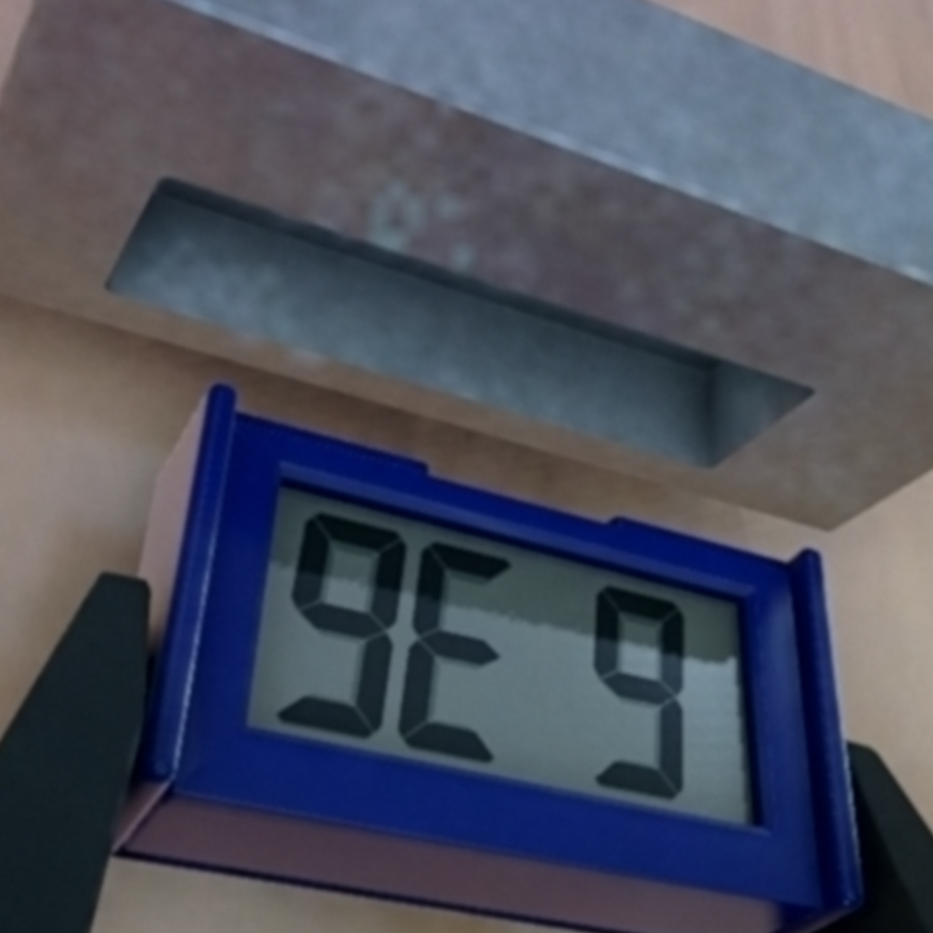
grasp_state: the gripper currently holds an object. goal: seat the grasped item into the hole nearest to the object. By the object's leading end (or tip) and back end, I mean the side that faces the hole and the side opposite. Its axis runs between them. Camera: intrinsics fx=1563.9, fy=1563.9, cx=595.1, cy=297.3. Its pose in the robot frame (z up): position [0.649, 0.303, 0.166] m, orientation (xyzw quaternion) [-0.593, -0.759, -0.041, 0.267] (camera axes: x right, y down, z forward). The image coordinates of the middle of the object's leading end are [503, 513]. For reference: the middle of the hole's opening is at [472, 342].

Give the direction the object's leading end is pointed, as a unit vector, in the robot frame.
[-0.93, 0.01, -0.35]

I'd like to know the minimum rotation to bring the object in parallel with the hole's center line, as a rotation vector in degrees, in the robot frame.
[0, 7, 0]

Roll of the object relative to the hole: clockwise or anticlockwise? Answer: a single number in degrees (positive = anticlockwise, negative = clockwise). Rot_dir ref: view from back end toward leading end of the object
+1

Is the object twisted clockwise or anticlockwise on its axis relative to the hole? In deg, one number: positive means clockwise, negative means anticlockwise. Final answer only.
-1

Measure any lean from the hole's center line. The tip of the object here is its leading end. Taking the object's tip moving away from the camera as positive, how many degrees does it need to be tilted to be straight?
-6°

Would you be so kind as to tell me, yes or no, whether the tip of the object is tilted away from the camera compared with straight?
Yes

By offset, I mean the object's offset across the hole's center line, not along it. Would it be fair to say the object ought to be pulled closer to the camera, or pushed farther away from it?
pulled

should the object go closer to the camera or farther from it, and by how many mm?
closer to the camera, 10.8 mm

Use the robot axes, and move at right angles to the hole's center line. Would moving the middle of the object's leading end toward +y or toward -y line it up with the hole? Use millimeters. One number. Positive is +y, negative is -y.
-8.1

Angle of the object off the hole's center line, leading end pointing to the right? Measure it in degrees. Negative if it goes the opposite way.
-2

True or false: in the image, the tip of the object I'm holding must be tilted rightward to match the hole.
True

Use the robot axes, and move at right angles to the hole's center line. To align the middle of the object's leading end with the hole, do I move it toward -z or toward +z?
+z
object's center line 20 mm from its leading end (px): [497, 713]
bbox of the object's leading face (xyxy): [156, 375, 825, 622]
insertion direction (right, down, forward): [0.04, -0.83, 0.55]
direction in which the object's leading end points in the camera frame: [-0.01, -0.77, 0.64]
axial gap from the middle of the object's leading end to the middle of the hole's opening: 11.8 mm
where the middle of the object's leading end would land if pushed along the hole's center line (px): [511, 403]
